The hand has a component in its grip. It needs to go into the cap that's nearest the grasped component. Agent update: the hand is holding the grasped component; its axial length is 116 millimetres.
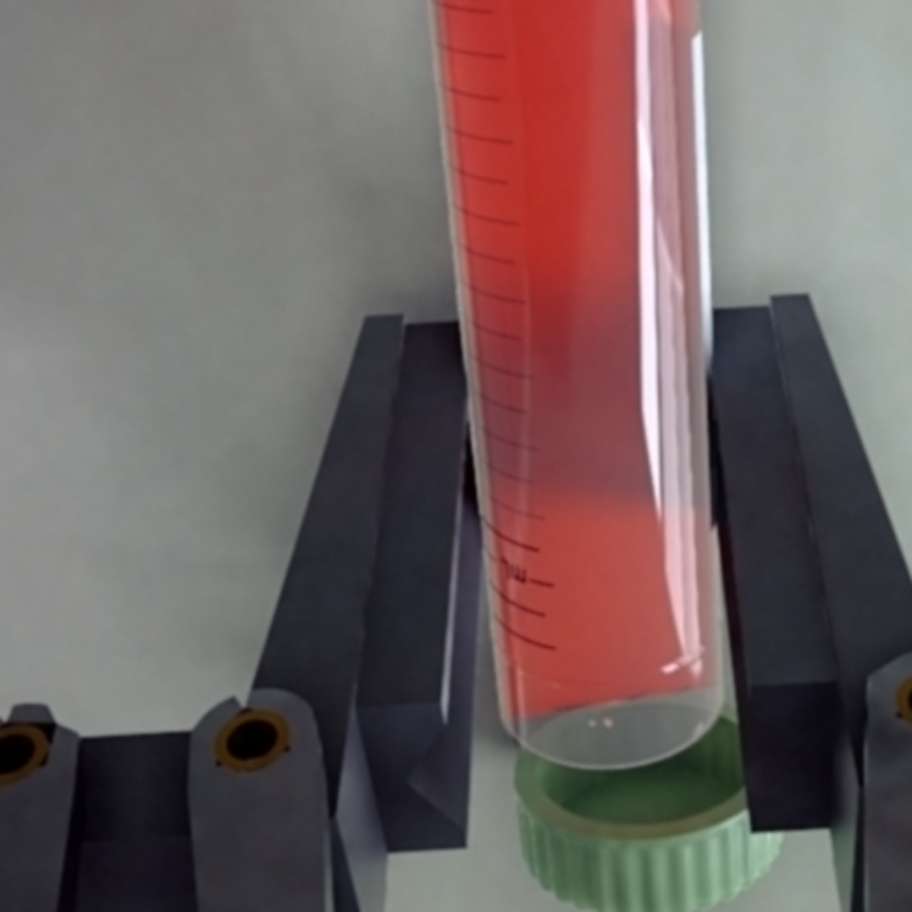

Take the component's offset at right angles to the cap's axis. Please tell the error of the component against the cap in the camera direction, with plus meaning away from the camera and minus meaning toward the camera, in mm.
-4.4 mm
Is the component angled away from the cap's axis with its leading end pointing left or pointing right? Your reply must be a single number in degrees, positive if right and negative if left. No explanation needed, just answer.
-1
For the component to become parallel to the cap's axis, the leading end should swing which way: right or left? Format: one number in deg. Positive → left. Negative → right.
-1
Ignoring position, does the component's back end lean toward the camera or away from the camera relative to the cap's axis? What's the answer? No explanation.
Toward
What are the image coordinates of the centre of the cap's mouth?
(646, 760)
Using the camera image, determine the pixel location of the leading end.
(612, 699)
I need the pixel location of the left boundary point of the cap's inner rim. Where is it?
(536, 770)
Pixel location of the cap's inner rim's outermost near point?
(652, 825)
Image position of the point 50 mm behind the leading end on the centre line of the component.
(587, 328)
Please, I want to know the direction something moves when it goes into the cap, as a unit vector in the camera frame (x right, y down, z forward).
[0.06, 0.96, 0.29]
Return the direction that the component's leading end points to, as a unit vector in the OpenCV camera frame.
[0.04, 0.91, 0.41]
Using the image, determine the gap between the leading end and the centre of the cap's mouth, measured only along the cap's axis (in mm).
11.8 mm
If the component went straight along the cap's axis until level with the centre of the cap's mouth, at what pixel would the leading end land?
(618, 782)
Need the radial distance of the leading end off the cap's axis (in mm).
5.8 mm
